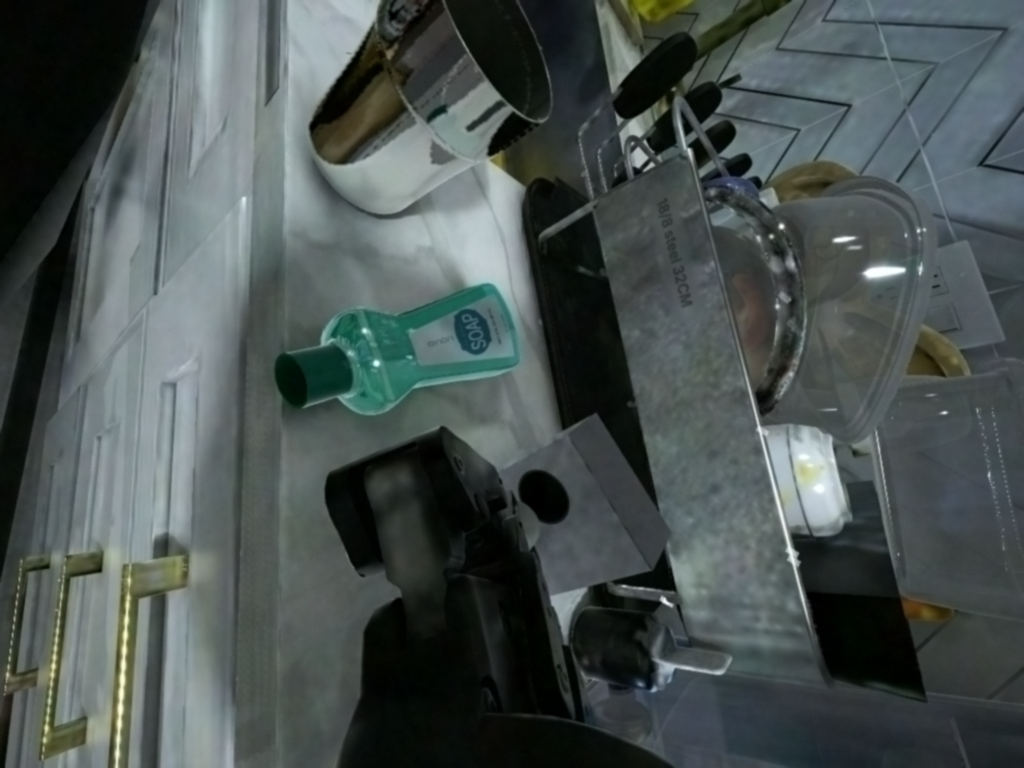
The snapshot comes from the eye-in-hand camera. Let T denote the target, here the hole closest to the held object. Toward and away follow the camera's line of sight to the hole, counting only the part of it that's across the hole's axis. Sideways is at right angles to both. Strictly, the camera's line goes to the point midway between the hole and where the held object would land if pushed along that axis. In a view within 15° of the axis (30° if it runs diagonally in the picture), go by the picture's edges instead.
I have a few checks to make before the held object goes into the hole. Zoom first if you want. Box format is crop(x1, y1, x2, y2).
crop(470, 430, 610, 570)
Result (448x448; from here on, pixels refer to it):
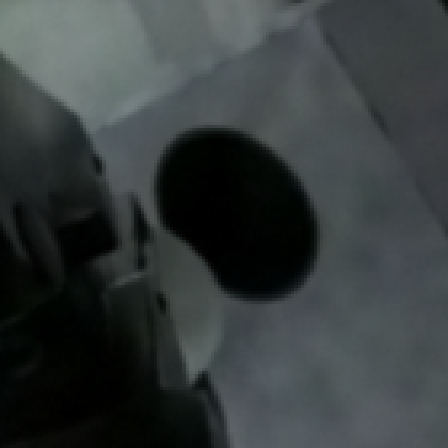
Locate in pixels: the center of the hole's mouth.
x=233, y=215
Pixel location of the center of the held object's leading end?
x=151, y=294
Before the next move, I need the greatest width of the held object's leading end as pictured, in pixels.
169
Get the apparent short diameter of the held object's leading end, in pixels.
121
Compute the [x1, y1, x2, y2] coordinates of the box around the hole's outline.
[160, 134, 311, 294]
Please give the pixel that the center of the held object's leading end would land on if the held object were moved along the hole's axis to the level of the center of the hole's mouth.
x=194, y=254
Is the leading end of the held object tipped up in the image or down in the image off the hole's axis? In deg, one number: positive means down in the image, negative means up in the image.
-6
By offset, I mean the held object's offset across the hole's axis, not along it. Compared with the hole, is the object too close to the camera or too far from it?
Too far
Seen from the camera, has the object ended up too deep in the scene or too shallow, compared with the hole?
Too deep
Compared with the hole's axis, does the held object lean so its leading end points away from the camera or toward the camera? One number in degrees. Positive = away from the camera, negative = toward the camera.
2
